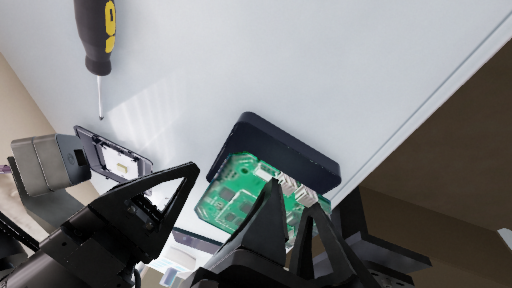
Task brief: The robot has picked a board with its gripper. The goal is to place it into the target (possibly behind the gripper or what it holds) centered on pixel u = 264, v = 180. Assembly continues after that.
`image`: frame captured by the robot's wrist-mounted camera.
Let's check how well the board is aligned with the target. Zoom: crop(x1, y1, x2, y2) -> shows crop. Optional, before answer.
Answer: crop(140, 8, 420, 288)
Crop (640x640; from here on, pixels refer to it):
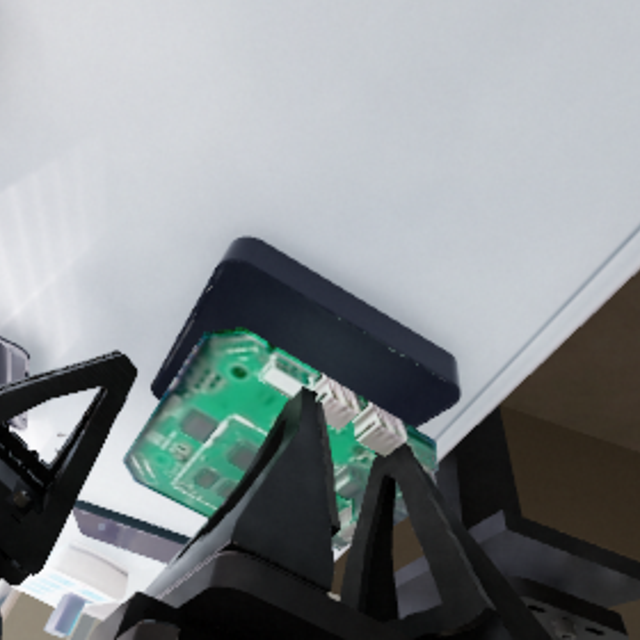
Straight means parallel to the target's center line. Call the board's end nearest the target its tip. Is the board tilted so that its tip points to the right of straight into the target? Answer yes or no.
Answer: no
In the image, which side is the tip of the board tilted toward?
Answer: Left
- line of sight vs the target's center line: 52 degrees
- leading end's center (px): (268,461)
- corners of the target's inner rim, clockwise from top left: (228,252), (468,394), (320,484), (148,394)
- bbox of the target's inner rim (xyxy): [148, 252, 468, 484]
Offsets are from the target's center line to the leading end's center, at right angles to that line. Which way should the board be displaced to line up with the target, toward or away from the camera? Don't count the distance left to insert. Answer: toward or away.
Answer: toward
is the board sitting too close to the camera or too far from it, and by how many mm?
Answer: too far from the camera, 7.4 mm
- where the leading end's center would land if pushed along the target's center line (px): (284,404)
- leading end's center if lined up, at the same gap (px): (268,452)
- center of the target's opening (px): (284,394)
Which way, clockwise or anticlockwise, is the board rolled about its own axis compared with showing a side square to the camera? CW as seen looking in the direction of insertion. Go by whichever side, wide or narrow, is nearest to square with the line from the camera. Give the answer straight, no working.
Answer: clockwise
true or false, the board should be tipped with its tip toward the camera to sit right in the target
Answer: true
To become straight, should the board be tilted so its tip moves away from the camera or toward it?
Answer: It should be tilted so its tip moves toward the camera.
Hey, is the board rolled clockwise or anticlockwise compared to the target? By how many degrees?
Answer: clockwise, 1 degree
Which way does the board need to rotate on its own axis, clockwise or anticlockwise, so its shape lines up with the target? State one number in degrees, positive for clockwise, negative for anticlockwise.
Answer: -1
